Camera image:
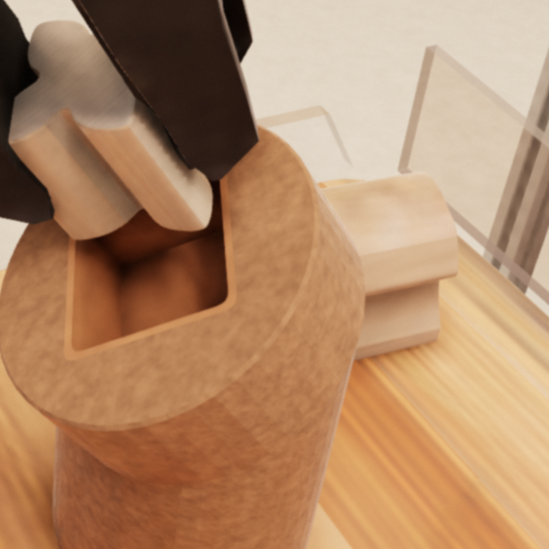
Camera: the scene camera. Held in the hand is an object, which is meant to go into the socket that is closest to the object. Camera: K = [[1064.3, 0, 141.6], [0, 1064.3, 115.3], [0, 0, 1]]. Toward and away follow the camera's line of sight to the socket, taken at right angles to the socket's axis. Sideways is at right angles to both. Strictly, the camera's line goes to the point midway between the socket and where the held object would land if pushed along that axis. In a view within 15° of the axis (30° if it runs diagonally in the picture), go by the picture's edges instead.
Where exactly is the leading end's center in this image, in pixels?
[156, 171]

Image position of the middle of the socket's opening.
[146, 256]

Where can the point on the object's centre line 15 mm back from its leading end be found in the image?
[110, 111]

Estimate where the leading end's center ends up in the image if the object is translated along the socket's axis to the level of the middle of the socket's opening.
[161, 178]

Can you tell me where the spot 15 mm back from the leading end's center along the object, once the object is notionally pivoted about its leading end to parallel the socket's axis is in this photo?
[108, 112]

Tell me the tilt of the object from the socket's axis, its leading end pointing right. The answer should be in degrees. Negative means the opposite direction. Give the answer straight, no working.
-1.0

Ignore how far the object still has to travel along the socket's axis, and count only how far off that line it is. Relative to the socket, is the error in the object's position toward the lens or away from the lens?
Away from the lens

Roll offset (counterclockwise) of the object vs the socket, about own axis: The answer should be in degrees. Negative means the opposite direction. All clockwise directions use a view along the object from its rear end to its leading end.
-16.9

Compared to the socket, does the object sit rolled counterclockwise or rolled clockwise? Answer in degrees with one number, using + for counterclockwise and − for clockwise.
-16.9

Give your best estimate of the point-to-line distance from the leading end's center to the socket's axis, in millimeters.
14.5
